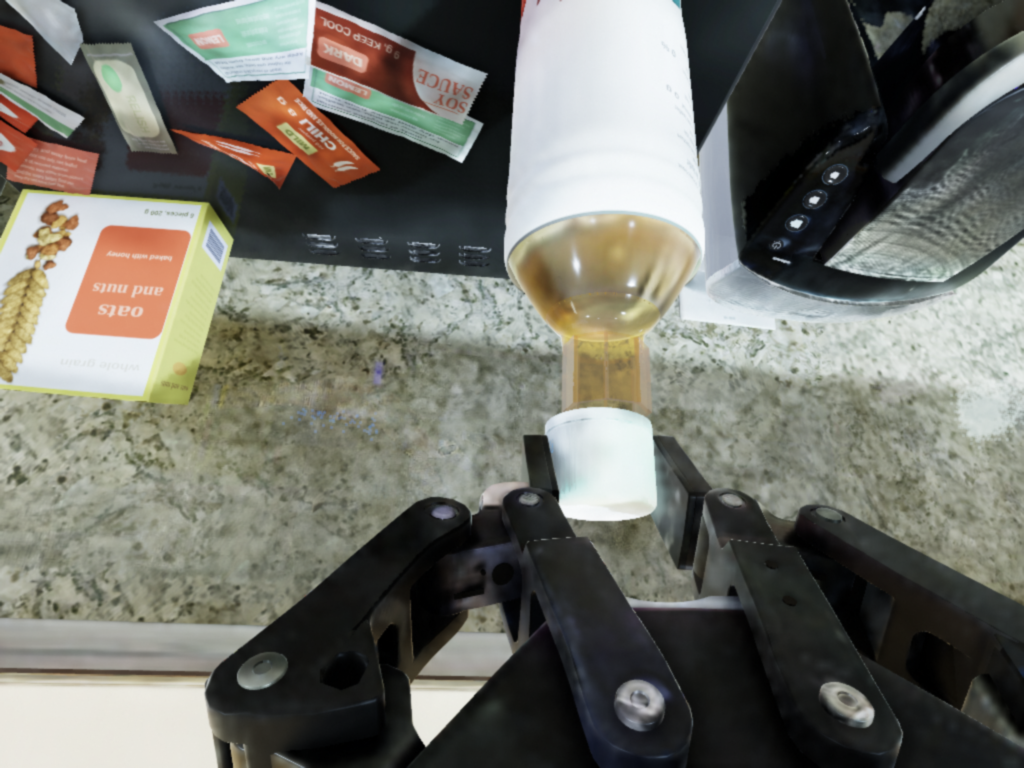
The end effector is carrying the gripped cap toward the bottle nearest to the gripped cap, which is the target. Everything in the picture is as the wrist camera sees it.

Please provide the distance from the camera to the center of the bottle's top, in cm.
17.0 cm
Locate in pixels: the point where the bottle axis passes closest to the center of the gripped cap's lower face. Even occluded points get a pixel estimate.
(606, 427)
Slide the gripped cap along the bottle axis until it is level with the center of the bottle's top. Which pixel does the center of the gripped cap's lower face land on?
(597, 413)
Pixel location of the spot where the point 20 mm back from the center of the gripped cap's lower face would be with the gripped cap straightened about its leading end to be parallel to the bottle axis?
(598, 494)
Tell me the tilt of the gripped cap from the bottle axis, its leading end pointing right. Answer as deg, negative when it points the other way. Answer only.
0
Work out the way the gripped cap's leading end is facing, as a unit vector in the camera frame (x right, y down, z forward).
[0.06, -0.89, 0.45]
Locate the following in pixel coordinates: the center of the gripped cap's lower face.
(597, 427)
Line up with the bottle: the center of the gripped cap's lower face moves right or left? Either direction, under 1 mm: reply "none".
Right
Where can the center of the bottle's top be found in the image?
(606, 413)
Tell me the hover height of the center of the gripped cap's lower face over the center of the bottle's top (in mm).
4.6 mm
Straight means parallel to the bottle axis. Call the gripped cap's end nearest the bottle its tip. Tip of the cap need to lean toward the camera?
Yes
